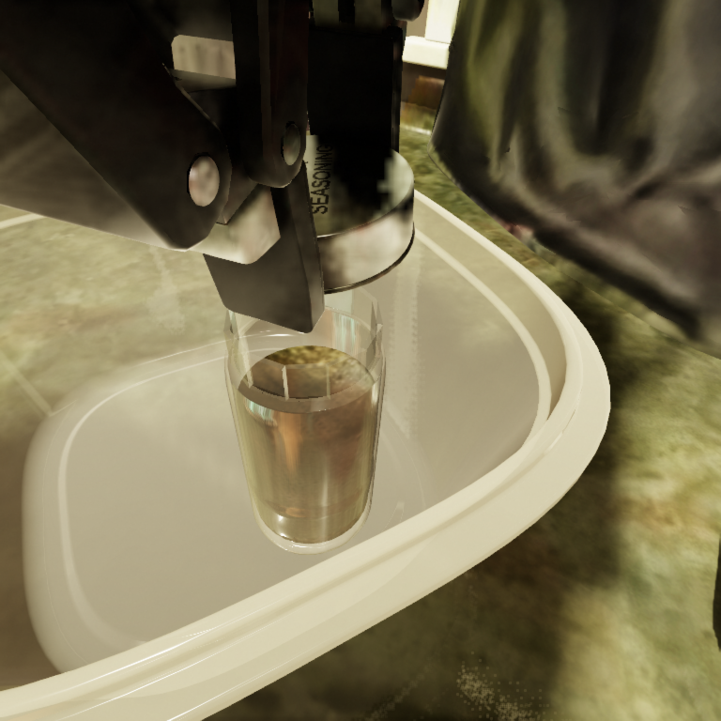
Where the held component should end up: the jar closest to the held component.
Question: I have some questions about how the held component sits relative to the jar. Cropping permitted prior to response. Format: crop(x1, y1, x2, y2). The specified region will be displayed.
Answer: crop(170, 80, 500, 410)
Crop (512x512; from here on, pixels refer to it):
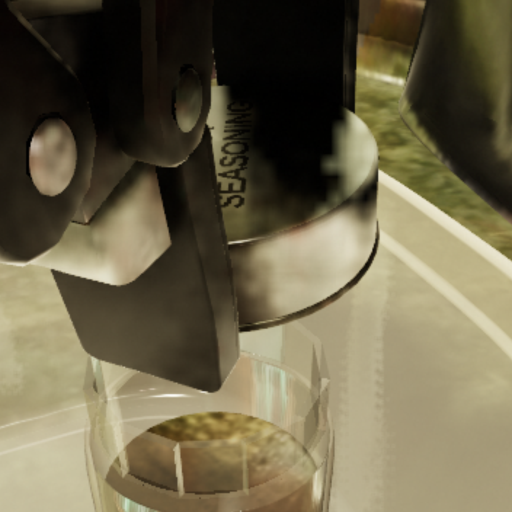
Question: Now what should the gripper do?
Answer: Tilt the held component's upper end 6.5° to the right and 7.0° away from the viewer, pivoting on its bottom. Move the held component 4.6 mm to the left and 13.5 mm toward the viewer. Then slide it straight on.
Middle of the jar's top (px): (208, 362)
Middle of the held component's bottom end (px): (234, 239)
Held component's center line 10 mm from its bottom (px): (226, 181)
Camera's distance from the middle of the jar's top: 11.5 cm
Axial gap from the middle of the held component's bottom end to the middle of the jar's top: 13.5 mm
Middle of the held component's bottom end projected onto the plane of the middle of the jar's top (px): (235, 313)
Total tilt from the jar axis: 9.6°
